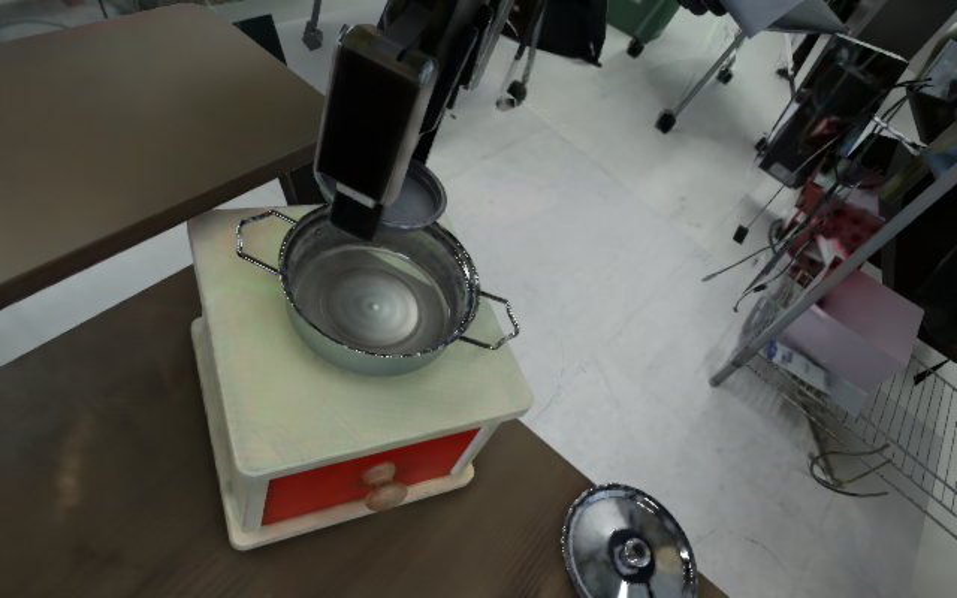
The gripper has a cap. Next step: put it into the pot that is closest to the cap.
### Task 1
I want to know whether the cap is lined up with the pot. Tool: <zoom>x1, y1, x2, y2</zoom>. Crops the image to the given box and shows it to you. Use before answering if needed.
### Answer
<zoom>190, 40, 630, 480</zoom>
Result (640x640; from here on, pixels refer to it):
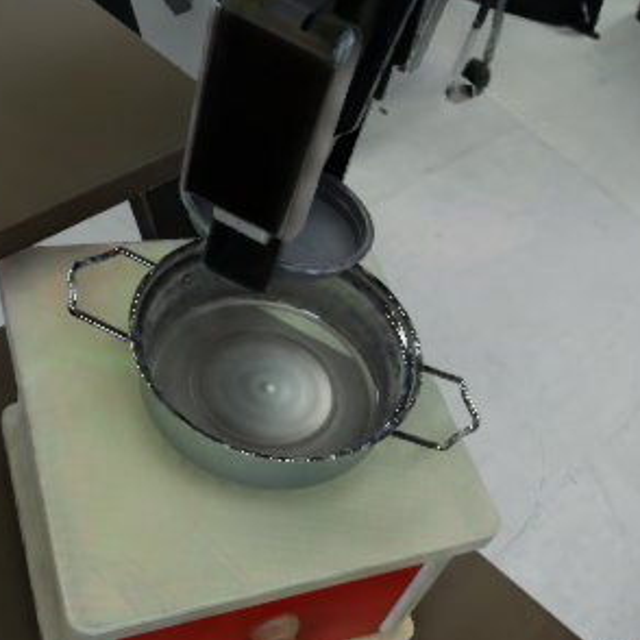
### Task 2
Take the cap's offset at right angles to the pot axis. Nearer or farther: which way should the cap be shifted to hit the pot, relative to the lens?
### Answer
Nearer
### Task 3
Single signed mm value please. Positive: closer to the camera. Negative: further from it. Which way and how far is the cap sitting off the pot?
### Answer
-30.4
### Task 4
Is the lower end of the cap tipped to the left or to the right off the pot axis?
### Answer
left
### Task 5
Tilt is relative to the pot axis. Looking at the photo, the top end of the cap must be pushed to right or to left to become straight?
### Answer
left
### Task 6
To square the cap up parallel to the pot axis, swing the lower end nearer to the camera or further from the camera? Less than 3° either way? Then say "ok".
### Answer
further
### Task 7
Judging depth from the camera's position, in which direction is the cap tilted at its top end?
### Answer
Away from the camera's position
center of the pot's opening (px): [283, 336]
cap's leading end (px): [274, 225]
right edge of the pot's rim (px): [418, 377]
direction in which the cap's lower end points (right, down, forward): [-0.37, 0.69, 0.63]
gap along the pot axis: 19.0 mm
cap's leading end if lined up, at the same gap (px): [295, 298]
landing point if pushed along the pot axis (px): [263, 263]
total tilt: 8.2°
